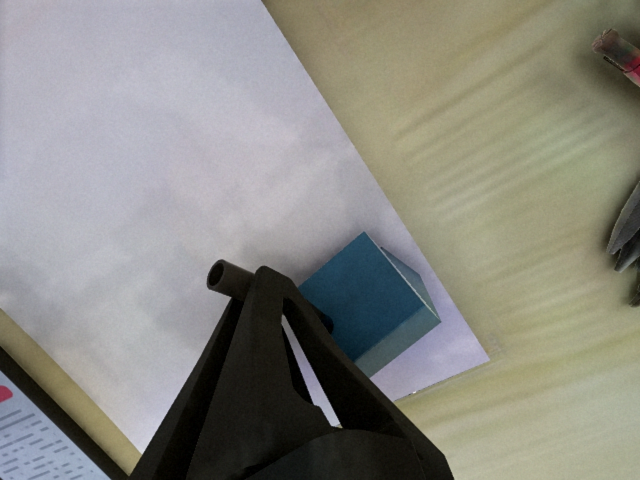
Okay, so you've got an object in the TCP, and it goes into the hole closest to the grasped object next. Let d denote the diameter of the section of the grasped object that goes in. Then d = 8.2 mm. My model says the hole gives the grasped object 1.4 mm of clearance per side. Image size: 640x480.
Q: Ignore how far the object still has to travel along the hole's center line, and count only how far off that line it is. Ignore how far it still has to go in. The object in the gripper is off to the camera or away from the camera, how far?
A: Away from the camera, 1.8 mm.

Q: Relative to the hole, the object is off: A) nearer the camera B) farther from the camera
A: B

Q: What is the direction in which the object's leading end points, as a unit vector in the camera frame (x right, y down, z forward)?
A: [0.67, 0.40, 0.63]

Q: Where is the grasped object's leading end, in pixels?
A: (322, 316)

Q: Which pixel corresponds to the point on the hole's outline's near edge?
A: (331, 333)

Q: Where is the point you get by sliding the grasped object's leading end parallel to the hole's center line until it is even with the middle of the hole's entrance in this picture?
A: (322, 317)

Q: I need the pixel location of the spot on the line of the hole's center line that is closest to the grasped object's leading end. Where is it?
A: (321, 327)

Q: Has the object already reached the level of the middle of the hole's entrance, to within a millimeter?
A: Yes

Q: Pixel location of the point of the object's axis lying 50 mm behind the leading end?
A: (221, 276)

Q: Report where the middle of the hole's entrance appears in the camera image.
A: (321, 327)

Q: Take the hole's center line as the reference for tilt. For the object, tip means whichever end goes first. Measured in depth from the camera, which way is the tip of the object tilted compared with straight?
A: Toward the camera
